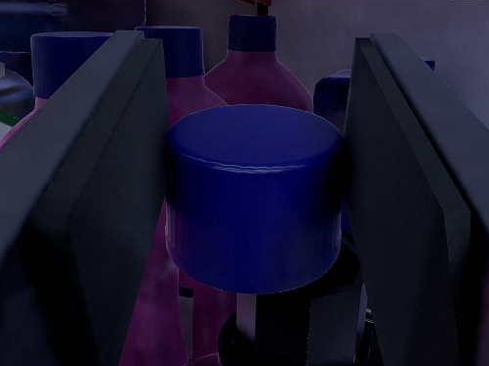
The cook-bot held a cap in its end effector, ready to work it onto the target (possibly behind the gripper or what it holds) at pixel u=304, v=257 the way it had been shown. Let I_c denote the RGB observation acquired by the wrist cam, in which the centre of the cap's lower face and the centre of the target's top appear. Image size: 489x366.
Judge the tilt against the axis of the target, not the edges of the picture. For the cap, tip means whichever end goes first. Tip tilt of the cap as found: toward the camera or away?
As found, the tip is tilted 5.5° away from the camera.
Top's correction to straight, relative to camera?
5.5° away from the camera.
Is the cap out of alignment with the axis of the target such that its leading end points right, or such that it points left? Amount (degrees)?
Right, 0.5 deg
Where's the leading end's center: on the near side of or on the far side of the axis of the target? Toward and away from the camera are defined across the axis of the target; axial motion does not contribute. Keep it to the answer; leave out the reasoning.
Near side
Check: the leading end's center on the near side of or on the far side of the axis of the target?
Near side
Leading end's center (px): (252, 236)
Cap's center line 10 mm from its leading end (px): (253, 182)
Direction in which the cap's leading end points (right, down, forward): [-0.01, 0.93, 0.37]
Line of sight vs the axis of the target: 59.6 deg
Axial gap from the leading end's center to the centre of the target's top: 5.5 mm
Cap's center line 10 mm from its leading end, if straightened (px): (254, 180)
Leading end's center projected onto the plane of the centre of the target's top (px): (251, 265)
